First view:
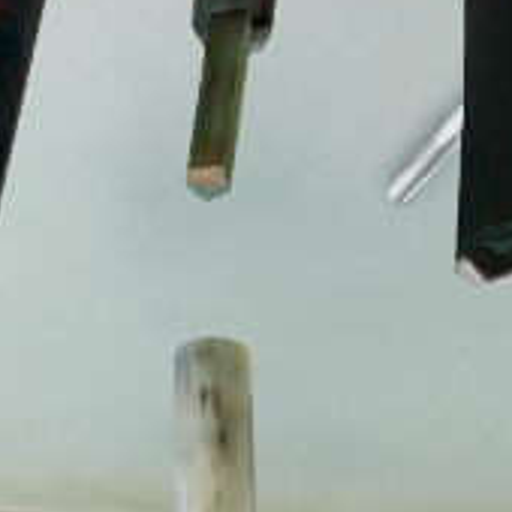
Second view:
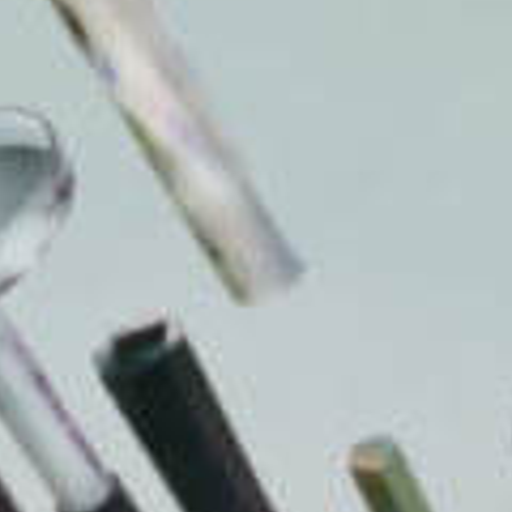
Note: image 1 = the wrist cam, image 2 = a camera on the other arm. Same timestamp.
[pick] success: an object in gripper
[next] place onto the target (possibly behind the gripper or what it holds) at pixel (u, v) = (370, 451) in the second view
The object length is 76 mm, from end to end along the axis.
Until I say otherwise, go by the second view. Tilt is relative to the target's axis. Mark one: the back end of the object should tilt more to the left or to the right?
right
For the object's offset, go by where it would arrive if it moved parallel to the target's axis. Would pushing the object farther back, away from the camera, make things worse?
Yes
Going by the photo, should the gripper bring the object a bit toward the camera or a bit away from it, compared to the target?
A bit toward the camera, 3.1 mm.
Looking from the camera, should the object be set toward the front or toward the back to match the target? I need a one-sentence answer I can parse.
It should be set toward the front.
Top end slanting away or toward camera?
away
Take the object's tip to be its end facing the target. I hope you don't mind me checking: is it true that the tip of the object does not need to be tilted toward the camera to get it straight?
Yes
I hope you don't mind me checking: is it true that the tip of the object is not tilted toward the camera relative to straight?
No
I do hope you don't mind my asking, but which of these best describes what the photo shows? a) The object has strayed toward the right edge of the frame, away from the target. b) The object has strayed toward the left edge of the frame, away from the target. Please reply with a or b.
b
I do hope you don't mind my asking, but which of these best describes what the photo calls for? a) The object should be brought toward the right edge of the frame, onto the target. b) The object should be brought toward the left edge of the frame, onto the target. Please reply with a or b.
a
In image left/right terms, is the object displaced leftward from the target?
Yes
